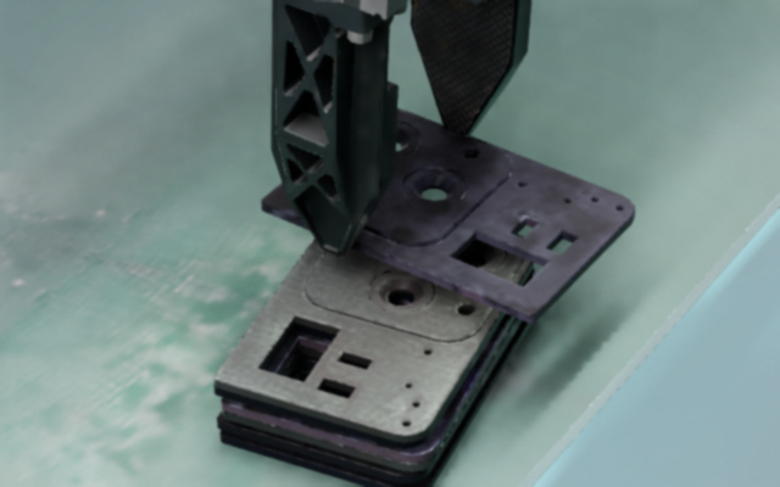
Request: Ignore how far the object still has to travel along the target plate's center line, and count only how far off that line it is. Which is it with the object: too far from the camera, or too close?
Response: Too far from the camera, 12.6 mm.
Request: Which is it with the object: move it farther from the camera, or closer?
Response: Move it closer to the camera, 12.6 mm.
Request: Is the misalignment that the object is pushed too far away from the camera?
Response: Yes
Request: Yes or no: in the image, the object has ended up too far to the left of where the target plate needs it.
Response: No
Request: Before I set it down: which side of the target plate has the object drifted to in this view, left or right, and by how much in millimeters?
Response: Right, 7.5 millimeters
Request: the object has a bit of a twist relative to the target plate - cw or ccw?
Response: cw
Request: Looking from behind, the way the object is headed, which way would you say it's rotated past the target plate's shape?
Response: Clockwise.
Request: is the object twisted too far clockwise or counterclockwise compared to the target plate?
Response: clockwise
